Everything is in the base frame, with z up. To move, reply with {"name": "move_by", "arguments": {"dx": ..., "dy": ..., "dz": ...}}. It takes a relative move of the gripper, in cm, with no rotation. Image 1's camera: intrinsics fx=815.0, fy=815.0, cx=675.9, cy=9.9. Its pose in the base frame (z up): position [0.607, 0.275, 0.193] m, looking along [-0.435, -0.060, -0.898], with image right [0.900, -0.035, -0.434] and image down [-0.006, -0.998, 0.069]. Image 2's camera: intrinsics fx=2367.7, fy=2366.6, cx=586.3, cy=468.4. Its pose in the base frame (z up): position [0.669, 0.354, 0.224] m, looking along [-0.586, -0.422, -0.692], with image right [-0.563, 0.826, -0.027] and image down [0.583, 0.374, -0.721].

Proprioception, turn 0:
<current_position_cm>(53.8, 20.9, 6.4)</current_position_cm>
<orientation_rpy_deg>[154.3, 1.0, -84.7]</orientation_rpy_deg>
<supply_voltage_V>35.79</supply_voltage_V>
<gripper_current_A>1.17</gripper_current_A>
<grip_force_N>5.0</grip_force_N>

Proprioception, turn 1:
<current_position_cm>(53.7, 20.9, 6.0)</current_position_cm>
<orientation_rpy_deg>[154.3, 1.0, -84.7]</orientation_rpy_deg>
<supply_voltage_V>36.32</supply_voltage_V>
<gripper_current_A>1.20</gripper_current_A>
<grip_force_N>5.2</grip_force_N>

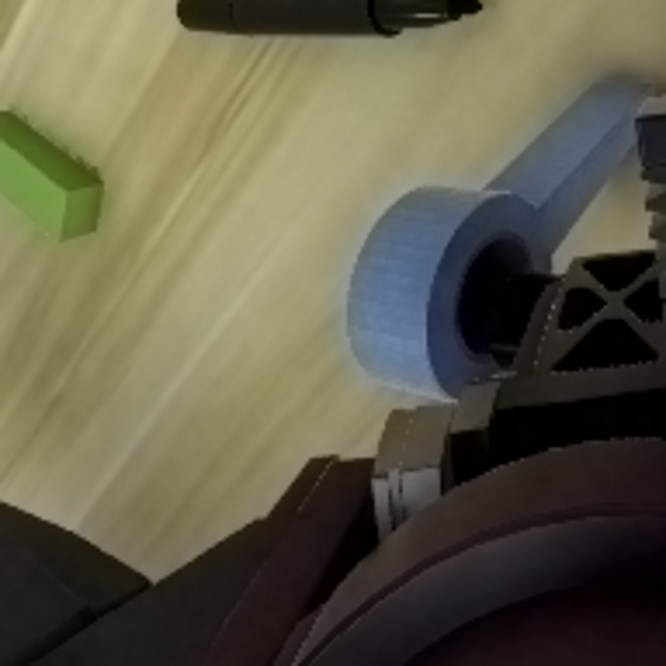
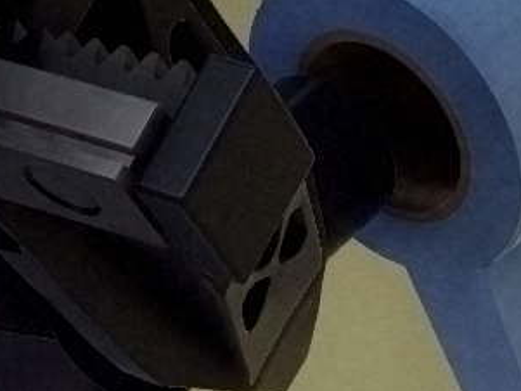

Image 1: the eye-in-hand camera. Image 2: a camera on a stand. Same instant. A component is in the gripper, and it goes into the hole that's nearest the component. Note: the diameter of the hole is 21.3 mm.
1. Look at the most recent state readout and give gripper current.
1.20 A
